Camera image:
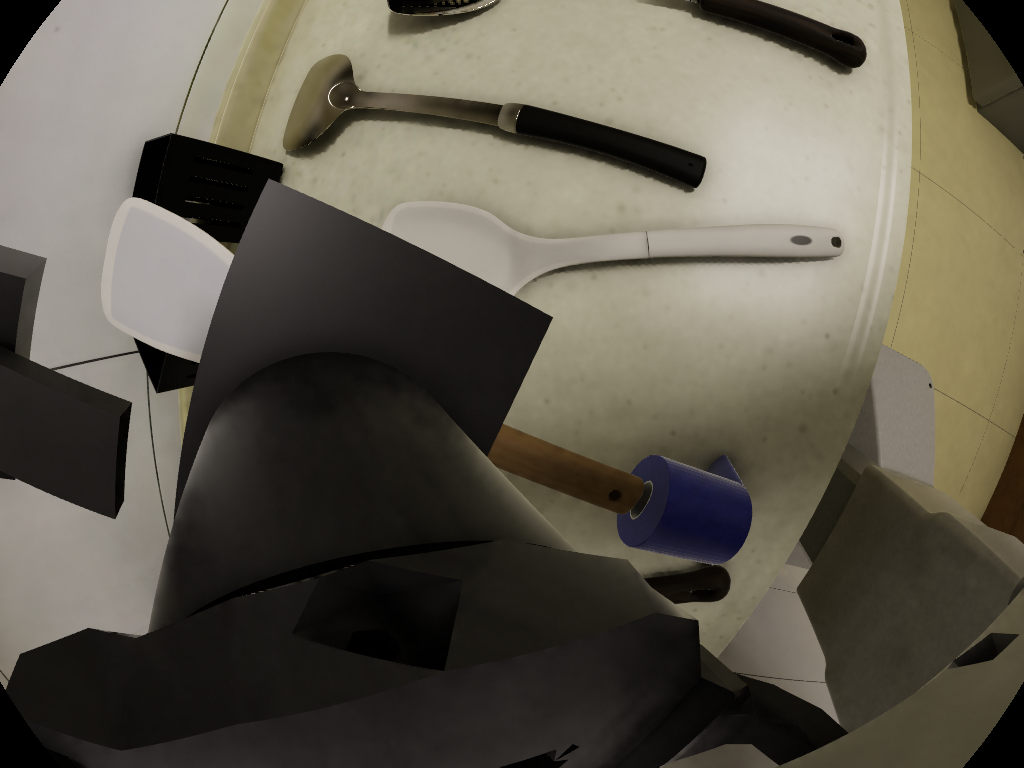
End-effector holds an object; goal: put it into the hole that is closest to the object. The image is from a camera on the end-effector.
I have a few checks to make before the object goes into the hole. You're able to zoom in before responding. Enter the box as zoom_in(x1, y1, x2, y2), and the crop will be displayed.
zoom_in(530, 400, 760, 630)
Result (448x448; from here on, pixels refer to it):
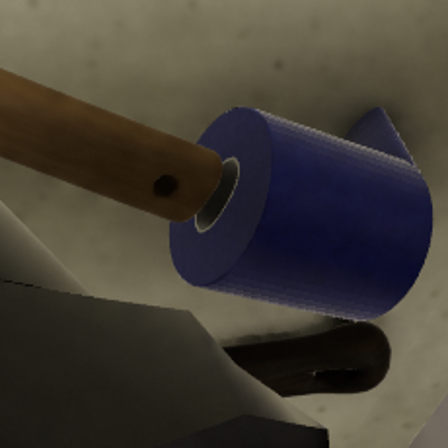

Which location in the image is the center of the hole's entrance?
[216, 195]

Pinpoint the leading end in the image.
[207, 191]

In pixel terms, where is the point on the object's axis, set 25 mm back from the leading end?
[125, 161]

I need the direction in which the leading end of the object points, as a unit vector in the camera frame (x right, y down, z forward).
[0.90, 0.40, 0.19]

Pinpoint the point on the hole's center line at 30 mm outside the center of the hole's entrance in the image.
[122, 166]

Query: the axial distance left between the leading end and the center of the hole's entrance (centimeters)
1.32

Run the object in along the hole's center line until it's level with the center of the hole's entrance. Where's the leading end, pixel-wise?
[250, 204]

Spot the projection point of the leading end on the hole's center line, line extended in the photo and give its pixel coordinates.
[176, 183]

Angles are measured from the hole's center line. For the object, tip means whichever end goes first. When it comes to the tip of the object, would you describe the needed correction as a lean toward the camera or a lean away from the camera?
Toward

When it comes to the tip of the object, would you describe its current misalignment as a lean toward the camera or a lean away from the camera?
Away

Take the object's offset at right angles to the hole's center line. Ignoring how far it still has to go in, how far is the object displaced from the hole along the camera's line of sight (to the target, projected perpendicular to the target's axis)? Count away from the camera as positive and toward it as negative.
-18.6 mm

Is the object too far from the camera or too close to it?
Too close to the camera, by 18.6 mm.

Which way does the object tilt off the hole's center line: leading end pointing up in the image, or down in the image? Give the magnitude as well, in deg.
3 degrees down

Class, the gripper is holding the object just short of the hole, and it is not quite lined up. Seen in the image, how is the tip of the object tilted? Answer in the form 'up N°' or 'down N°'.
down 3°

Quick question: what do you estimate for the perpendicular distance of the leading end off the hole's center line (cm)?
1.86
